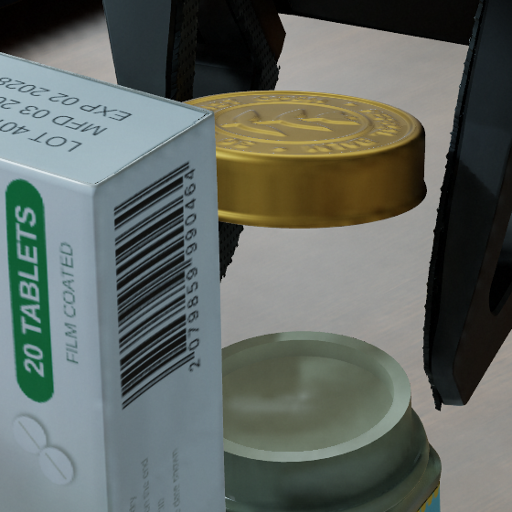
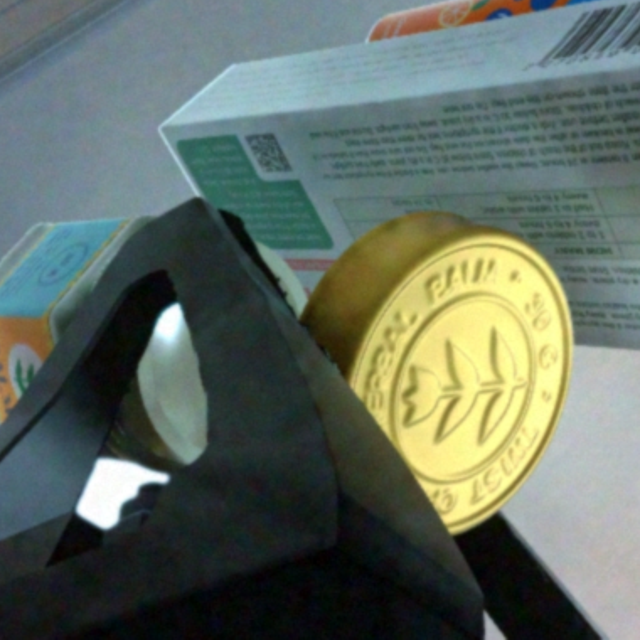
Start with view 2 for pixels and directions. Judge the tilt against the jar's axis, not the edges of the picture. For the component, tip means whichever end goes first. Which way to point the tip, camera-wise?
Toward the camera.

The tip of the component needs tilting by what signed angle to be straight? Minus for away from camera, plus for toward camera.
+7°

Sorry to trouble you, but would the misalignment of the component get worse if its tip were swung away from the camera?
Yes

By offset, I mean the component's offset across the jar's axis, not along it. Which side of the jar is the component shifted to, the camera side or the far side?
The camera side, 1 mm.

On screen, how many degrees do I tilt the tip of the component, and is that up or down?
13°, down
